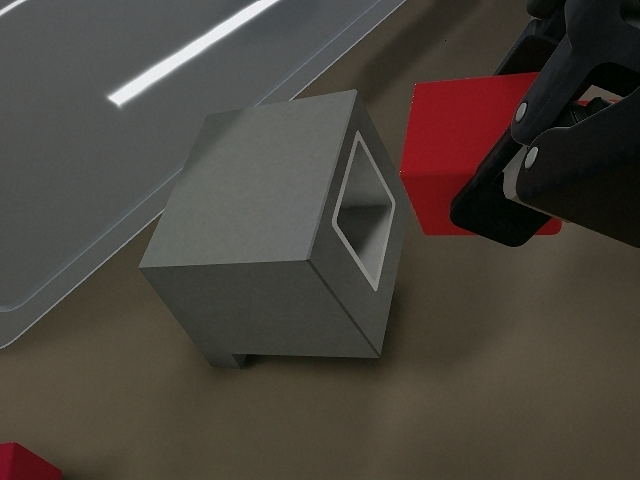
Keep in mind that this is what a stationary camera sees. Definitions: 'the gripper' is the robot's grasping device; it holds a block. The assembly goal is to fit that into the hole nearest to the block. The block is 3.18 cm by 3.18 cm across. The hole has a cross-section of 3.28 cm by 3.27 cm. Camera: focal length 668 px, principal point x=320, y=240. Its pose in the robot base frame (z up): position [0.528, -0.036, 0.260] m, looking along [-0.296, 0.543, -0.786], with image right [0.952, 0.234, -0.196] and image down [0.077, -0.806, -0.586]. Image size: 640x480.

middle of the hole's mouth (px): x=367, y=212
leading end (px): x=419, y=161
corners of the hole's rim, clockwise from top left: x=358, y=138, x=392, y=203, x=375, y=283, x=335, y=222
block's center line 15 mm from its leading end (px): x=472, y=158
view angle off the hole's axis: 67 deg
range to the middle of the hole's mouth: 21.2 cm
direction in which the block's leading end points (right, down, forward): [-0.92, 0.00, 0.39]
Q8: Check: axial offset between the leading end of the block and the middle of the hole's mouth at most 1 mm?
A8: no
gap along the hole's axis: 21.9 mm
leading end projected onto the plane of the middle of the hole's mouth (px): x=350, y=169
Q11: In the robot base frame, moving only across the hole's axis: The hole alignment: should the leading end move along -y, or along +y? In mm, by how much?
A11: -y, 3.7 mm
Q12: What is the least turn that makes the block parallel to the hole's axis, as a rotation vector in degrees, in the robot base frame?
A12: [0, -5, 0]
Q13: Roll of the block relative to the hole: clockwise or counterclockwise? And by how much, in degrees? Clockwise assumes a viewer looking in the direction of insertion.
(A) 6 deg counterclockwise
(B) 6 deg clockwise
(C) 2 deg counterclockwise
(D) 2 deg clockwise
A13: A
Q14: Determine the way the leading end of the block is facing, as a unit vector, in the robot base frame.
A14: [-0.99, 0.00, -0.13]
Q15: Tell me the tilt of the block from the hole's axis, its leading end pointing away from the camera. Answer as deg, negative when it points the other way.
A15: -4
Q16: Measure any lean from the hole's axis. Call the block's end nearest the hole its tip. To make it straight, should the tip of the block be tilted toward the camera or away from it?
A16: The tip should be tilted 4° away from the camera.
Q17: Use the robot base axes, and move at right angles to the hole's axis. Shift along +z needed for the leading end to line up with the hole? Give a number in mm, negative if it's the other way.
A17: -15.8
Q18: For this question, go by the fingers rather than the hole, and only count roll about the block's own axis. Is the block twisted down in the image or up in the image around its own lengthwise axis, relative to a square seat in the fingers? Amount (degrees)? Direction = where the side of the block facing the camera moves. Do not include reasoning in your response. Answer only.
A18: down, 7 deg
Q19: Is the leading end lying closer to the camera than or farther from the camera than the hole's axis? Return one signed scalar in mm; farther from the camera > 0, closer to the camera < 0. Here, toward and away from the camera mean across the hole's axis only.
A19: -9.5
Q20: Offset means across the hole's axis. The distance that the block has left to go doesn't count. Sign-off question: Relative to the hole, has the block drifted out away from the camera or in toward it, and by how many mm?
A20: In toward the camera, 9.5 mm
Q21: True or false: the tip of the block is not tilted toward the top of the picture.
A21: False
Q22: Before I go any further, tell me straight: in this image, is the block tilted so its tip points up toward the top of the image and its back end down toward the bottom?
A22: Yes
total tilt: 5 deg
